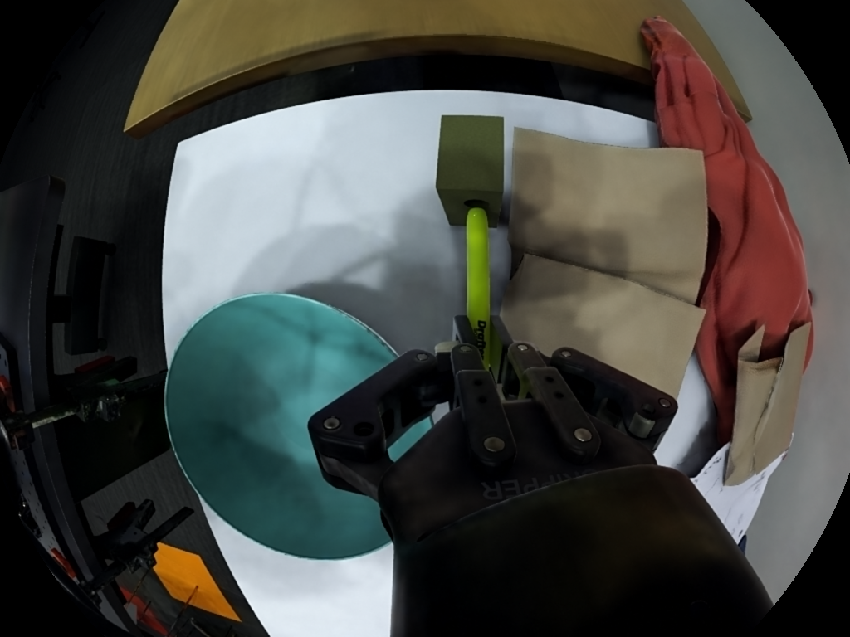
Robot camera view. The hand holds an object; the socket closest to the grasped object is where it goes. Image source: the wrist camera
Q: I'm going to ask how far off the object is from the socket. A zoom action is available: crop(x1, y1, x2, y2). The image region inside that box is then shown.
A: crop(410, 180, 510, 280)
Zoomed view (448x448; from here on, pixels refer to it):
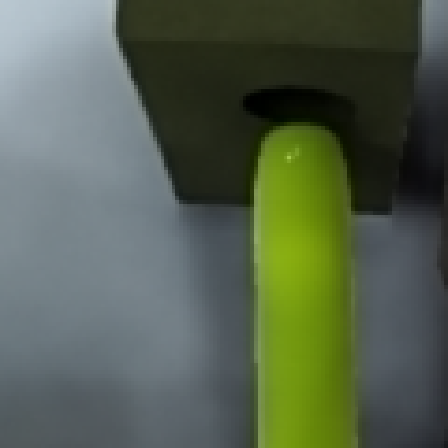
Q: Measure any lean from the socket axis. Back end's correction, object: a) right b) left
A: b
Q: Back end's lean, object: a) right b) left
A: a
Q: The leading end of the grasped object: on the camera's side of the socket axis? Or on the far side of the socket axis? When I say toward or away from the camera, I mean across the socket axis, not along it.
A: Far side
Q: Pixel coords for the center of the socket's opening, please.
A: (299, 107)
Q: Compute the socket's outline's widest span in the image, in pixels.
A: 116
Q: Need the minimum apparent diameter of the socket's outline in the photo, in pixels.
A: 38
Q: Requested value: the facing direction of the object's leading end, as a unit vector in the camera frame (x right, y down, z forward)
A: [0.00, -1.00, 0.00]
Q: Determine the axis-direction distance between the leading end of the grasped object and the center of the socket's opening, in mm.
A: 2
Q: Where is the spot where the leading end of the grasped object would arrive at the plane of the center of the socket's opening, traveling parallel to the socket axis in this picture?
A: (300, 119)
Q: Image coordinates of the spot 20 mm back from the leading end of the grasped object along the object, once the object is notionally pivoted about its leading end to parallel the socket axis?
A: (291, 286)
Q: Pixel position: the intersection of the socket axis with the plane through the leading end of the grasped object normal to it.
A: (298, 119)
